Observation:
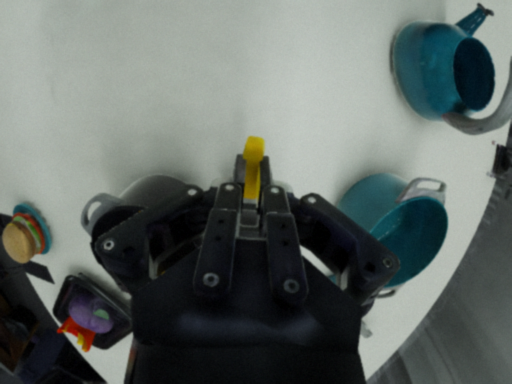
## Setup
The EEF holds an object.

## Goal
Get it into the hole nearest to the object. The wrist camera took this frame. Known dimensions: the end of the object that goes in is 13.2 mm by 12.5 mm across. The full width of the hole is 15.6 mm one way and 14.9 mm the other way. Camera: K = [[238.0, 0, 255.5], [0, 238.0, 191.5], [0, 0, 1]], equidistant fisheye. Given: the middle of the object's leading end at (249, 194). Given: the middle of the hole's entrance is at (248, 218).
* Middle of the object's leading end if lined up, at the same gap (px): (249, 200)
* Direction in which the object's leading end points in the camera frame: [-0.08, 0.62, 0.78]

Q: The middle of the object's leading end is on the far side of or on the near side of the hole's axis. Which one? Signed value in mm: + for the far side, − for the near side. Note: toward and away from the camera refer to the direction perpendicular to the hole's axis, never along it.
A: +6

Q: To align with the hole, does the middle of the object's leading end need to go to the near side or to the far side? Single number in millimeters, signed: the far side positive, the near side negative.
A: -6

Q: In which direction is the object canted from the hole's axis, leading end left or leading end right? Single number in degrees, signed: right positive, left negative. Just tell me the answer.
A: -1

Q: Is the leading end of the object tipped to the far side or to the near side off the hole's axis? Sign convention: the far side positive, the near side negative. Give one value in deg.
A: +2

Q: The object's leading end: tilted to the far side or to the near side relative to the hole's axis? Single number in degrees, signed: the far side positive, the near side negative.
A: +2
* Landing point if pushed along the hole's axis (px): (248, 212)
